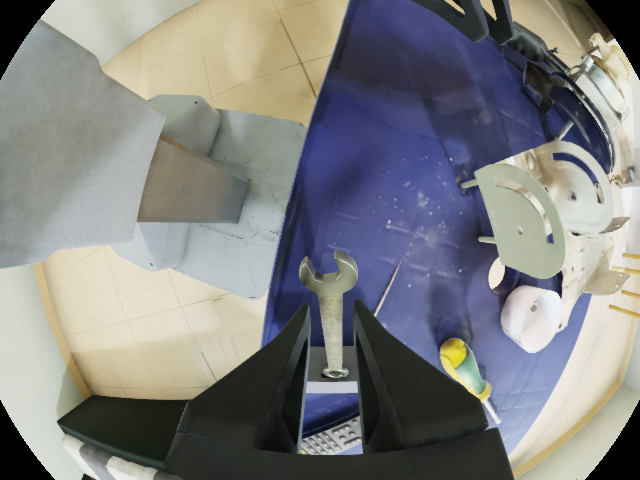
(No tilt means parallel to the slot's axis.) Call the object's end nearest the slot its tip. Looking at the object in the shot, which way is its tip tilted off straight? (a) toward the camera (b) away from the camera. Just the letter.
b

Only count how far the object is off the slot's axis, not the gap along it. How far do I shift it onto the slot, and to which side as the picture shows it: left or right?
1.9 mm to the left

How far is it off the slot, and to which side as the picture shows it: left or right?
1.9 mm to the right

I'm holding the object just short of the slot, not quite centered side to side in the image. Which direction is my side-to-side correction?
Leftward.

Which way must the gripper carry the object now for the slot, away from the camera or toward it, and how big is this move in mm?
Away from the camera, 2.2 mm.
